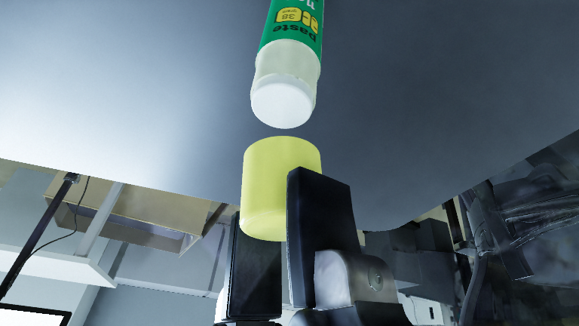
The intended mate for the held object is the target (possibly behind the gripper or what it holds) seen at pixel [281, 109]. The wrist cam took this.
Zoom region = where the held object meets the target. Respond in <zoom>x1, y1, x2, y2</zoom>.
<zoom>180, 40, 420, 280</zoom>
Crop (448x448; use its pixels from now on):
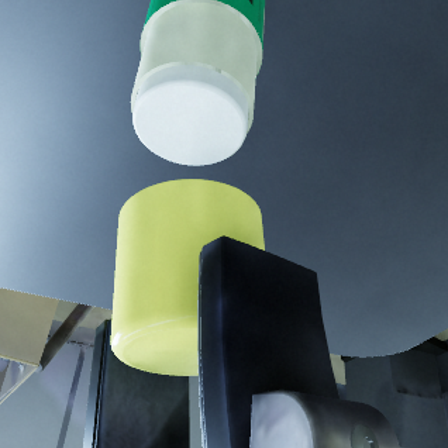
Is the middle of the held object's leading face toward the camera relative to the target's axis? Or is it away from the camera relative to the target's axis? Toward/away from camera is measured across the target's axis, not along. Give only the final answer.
Away
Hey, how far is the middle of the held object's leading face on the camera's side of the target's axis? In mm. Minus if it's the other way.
-12.3
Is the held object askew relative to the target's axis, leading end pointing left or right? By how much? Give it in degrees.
7° left
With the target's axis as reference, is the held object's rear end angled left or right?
Right
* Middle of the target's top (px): (189, 128)
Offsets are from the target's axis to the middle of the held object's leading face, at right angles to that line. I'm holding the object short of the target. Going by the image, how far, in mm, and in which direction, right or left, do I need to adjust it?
3.2 mm, left
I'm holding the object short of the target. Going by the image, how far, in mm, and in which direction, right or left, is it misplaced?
3.2 mm, right
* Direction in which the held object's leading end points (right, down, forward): [-0.03, -0.84, 0.54]
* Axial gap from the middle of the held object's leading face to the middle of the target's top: 15.7 mm
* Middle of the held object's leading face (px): (190, 222)
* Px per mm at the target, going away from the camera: 3.4
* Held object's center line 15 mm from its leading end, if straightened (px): (182, 283)
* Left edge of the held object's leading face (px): (118, 219)
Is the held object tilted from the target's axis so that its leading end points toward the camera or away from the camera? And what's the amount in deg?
0°
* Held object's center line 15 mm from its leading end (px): (191, 284)
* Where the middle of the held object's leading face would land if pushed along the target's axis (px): (197, 168)
